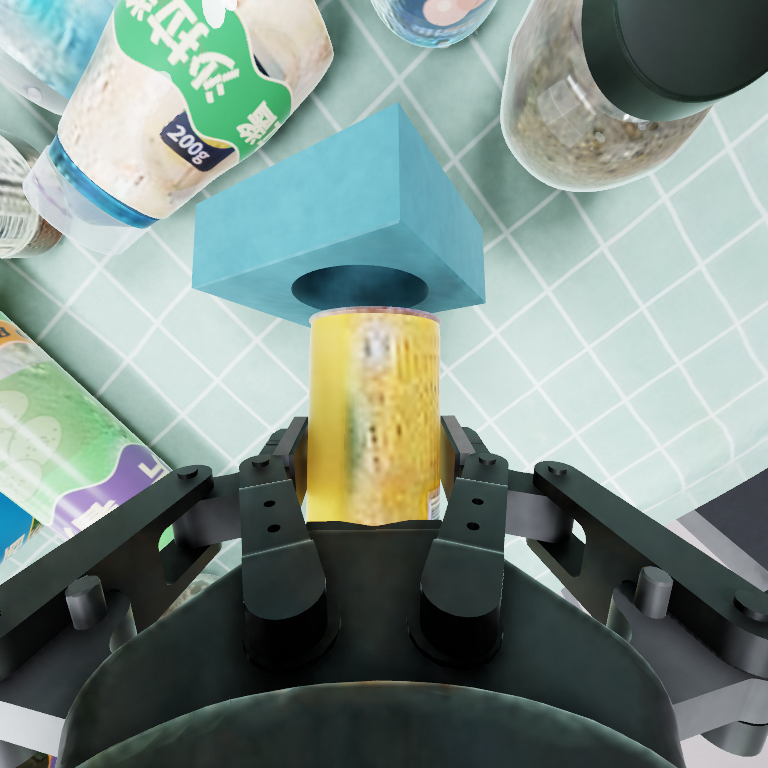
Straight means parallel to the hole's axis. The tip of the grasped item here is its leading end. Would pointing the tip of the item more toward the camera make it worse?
Yes
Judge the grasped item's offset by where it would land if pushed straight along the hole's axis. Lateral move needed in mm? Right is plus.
-6 mm
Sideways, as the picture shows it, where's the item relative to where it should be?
Too far right
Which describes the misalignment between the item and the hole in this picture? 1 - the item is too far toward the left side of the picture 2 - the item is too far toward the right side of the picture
2
